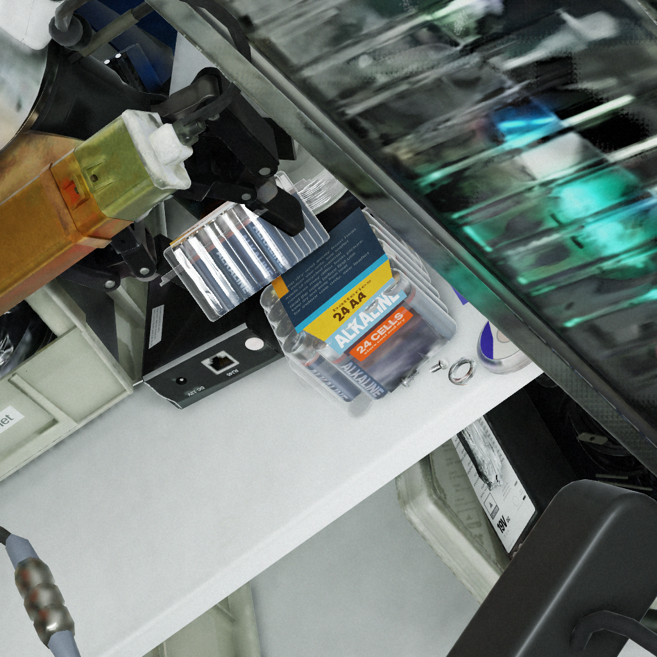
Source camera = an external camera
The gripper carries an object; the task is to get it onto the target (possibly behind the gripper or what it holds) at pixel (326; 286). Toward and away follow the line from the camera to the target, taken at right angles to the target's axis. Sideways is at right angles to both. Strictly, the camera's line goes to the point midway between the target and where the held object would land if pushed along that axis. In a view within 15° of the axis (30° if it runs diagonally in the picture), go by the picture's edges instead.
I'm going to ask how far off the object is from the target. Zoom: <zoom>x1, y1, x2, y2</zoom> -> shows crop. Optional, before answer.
<zoom>130, 180, 470, 520</zoom>
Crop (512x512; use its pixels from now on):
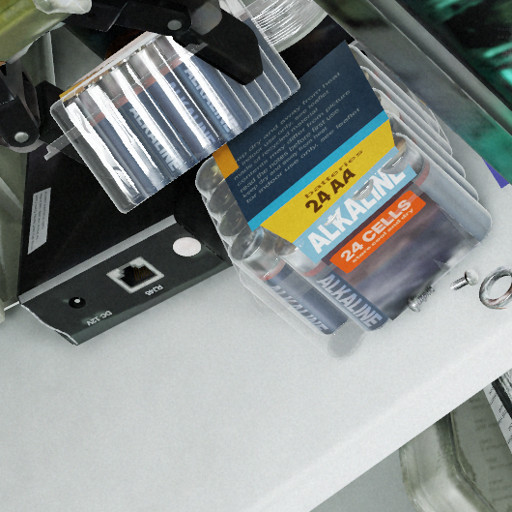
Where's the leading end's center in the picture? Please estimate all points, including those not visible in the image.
(213, 150)
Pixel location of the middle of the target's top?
(295, 160)
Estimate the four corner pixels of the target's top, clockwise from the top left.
(188, 172), (344, 35), (407, 147), (244, 289)
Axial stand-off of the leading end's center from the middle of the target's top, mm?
24 mm
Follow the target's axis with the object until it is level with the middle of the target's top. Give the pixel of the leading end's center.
(258, 189)
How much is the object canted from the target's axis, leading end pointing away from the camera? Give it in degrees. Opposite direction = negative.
-34
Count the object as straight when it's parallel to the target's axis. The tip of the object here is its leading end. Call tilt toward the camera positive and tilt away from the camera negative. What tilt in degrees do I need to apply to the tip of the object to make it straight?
-34°
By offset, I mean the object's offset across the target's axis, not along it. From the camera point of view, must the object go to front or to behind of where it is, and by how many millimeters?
To front, 5 mm
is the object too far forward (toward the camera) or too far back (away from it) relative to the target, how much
too far back, 5 mm
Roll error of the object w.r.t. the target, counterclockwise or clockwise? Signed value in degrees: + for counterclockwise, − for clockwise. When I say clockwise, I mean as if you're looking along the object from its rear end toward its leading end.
-16
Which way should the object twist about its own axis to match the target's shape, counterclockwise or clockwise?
counterclockwise
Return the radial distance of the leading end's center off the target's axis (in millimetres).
16
